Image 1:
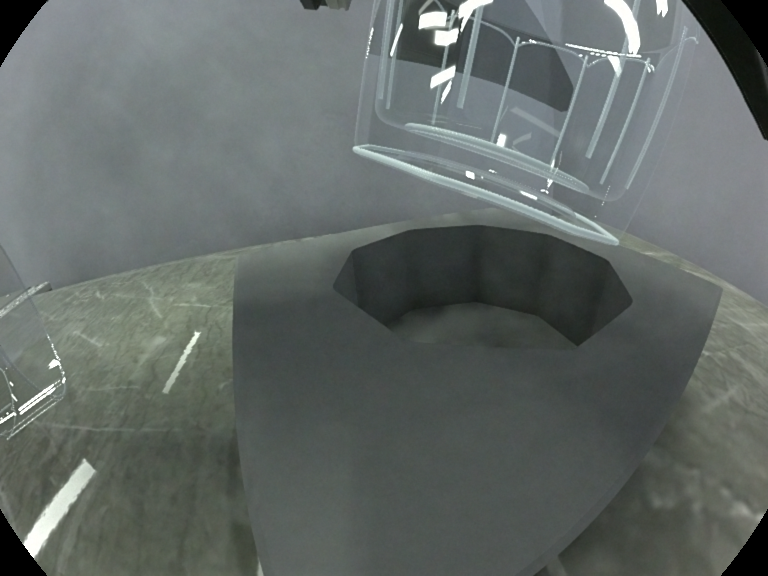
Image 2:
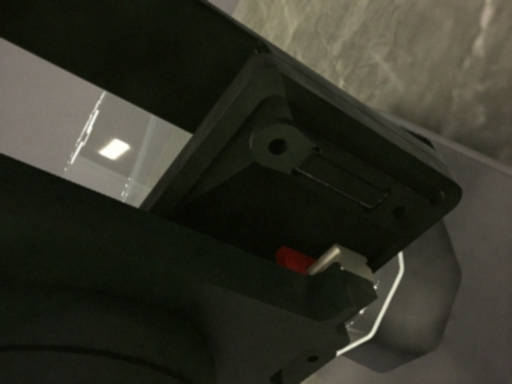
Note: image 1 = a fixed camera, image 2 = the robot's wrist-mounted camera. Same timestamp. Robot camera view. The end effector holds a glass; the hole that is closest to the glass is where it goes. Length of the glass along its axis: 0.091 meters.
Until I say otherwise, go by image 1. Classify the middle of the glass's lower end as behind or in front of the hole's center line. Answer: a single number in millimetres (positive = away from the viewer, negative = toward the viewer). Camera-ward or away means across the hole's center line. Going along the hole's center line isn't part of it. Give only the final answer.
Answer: 0.6

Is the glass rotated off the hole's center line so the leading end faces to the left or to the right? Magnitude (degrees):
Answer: 18° left
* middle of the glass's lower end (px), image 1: (487, 187)
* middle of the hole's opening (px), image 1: (484, 261)
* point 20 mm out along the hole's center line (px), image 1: (486, 179)
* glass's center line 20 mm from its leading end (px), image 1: (511, 107)
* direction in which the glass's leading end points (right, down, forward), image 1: [-0.23, 0.85, 0.47]
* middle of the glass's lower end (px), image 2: (334, 269)
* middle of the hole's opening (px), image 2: (368, 269)
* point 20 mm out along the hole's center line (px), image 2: (332, 269)
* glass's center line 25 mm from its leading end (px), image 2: (279, 247)
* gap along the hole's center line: 18.1 mm
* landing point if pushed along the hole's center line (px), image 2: (366, 269)
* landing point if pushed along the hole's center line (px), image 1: (485, 260)
